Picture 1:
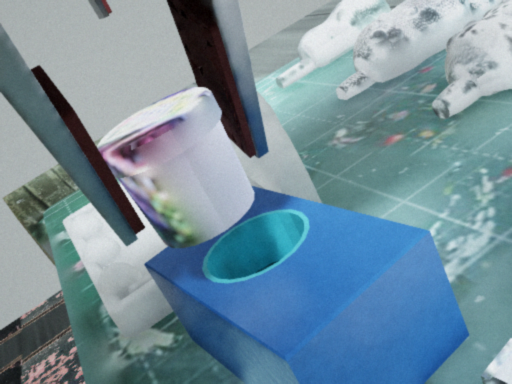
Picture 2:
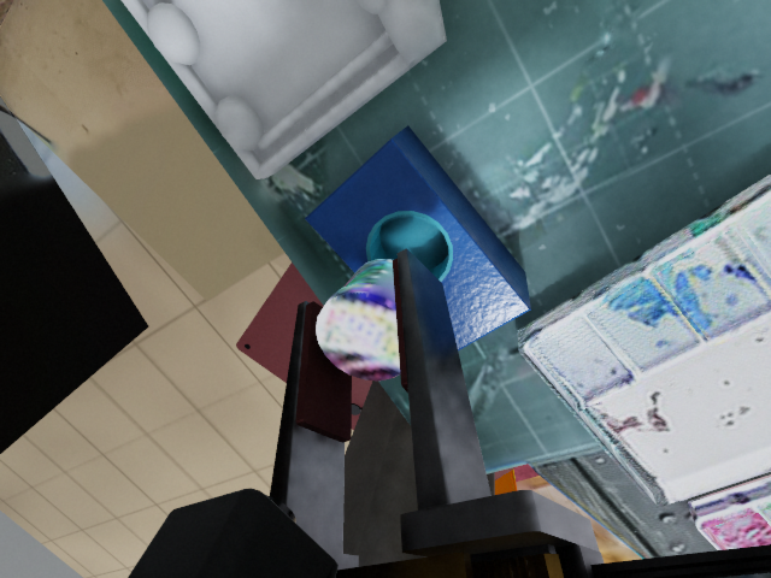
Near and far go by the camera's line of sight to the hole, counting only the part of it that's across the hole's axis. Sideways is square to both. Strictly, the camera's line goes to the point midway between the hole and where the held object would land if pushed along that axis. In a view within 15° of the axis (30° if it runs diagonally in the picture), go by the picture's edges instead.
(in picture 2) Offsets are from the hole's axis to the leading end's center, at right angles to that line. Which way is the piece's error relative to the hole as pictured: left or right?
Left
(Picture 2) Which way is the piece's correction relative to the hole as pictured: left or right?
Right
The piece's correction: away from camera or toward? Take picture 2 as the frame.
Toward the camera.
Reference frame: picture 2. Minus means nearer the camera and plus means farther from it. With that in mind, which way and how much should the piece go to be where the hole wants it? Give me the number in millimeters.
-10 mm
